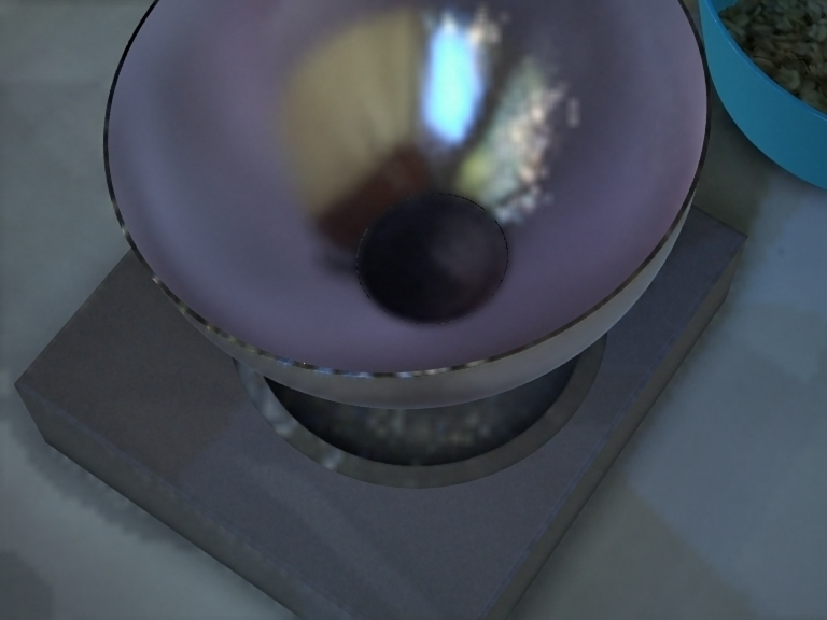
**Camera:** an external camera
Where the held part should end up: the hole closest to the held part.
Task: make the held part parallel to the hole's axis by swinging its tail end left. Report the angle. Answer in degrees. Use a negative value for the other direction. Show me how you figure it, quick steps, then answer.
Leading end at [433, 258]
50 mm back along its center line: [409, 139]
If it were straight, that would be at [434, 146]
The difference has a component of 25.2 px left
At about 4.85 px/mm, that's 25.2 / 4.85 = 5.2 mm
Its tail end leans asin(5.2 / 50) = 6° that way, so its leading end points right
Answer: -6
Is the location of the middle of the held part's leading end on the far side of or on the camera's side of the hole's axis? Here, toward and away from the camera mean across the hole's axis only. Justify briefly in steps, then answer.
Leading end at [433, 258], hole at [417, 307]
Gap along the axis ≈ 14.0 mm
Pushed straight in, it lands at [433, 285]
Its miss has a component of 22.4 px away from the camera
Scale that way ≈ 3.76 px/mm
Offset = 22.4 / 3.76 = 6.0 mm
Answer: Far side
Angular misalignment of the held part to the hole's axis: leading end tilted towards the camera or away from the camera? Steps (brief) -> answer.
If it were straight, the held part would be seen about 27° from end-on
It's seen about 30° from end-on
Its tail end leans 30 - 27 = 3° away from the camera, so its leading end points towards the camera
Answer: Towards
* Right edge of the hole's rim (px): [586, 307]
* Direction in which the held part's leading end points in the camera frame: [0.11, 0.47, 0.88]
